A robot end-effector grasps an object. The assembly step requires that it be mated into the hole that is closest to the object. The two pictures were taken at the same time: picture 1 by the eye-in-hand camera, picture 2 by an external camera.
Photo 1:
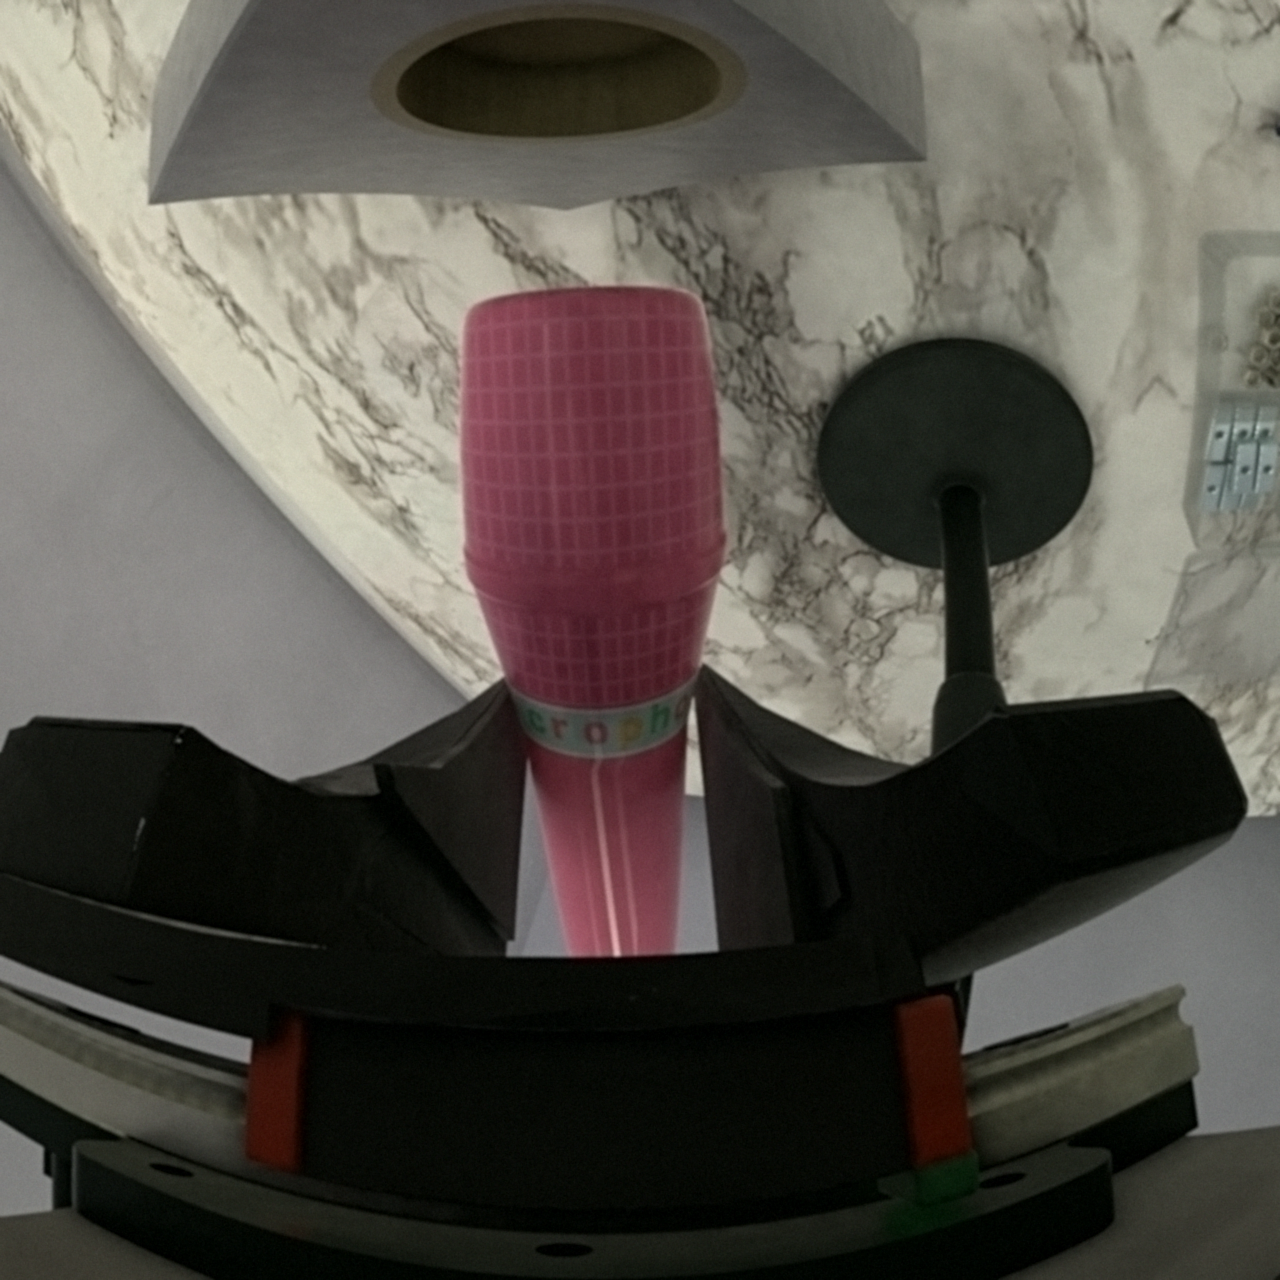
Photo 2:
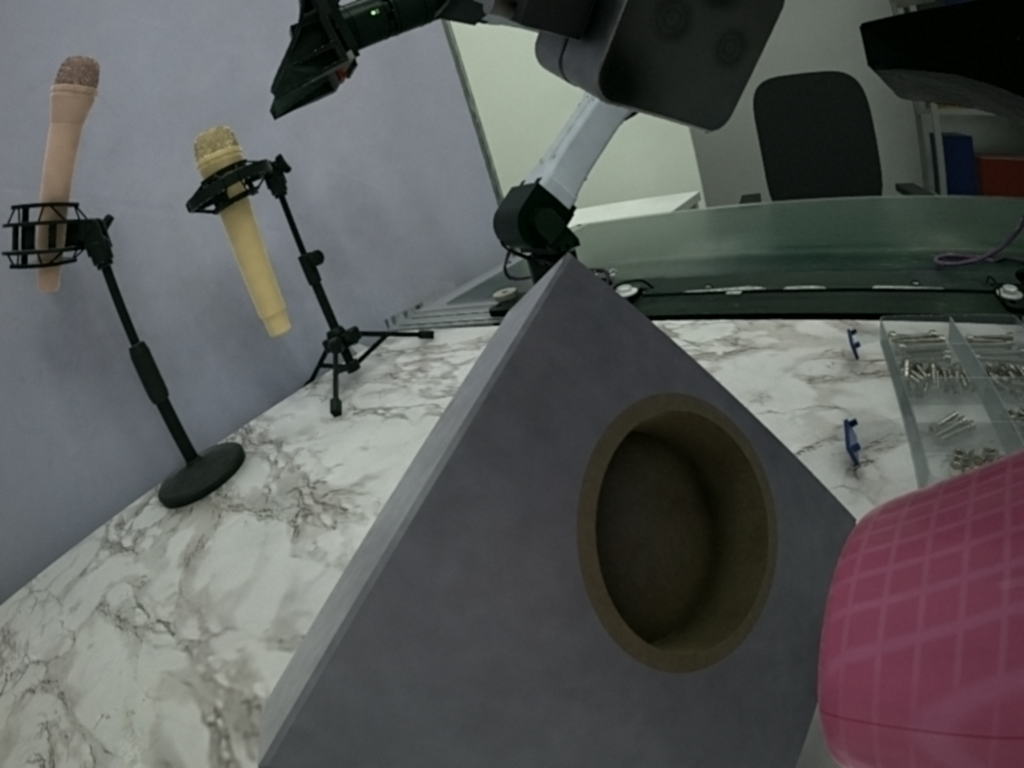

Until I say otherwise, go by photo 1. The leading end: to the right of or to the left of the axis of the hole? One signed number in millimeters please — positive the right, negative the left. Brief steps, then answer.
Leading end at (583, 293), hole at (559, 89)
Gap along the axis ≈ 28.6 mm
Pushed straight in, it lands at (580, 136)
Its miss has a component of 21.3 px to the right
Scale that way ≈ 6.7 px/mm
Offset = 21.3 / 6.7 = 3.2 mm
So: 3.2

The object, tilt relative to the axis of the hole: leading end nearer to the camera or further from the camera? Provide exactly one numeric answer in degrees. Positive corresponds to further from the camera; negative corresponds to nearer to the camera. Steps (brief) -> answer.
Leading end at (583, 293)
50 mm back along its center line: (596, 570)
If it were straight, that would be at (592, 572)
The difference has a component of 2.2 px further from the camera
At about 1.82 px/mm, that's 2.2 / 1.82 = 1.2 mm
Its rear end leans asin(1.2 / 50) = 1° that way, so its leading end points nearer to the camera
So: -1

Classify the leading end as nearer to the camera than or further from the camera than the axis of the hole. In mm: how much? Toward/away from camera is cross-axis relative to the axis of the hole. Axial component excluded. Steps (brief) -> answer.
Photo 1: leading end at (583, 293), hole at (559, 89)
Photo 2: leading end at (871, 638), hole at (696, 530)
Let g be the gap along the axis, d the offset away from photo 1's camera, and s the offset to the right in photo 1
s ≈ 3.2 mm
In photo 1 it looks 34.9 mm out along the axis: 0.92 g + 0.4 d - 0.01 s = 34.9
In photo 2 it looks 20.7 mm across the axis (down is positive): 0.98 d - 0.18 s = 20.7
Solving: g = 28.5 mm, d = 21.7 mm
So: further, 21.7 mm

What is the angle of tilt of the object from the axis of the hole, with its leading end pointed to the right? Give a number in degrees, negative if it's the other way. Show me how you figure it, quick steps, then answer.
Leading end at (583, 293)
50 mm back along its center line: (596, 570)
If it were straight, that would be at (592, 572)
The difference has a component of 4.2 px to the right
At about 5.41 px/mm, that's 4.2 / 5.41 = 0.8 mm
Its rear end leans asin(0.8 / 50) = 1° that way, so its leading end points to the left
So: -1
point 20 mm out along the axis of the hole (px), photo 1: (560, 219)
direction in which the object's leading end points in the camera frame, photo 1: [-0.03, -0.89, -0.46]
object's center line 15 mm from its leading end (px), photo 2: (965, 634)
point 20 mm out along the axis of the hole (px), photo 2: (791, 515)
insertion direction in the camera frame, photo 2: [-0.43, 0.31, 0.85]
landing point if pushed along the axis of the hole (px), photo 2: (730, 636)

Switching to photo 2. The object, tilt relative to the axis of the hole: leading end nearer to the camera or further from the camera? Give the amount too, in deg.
nearer, 1°
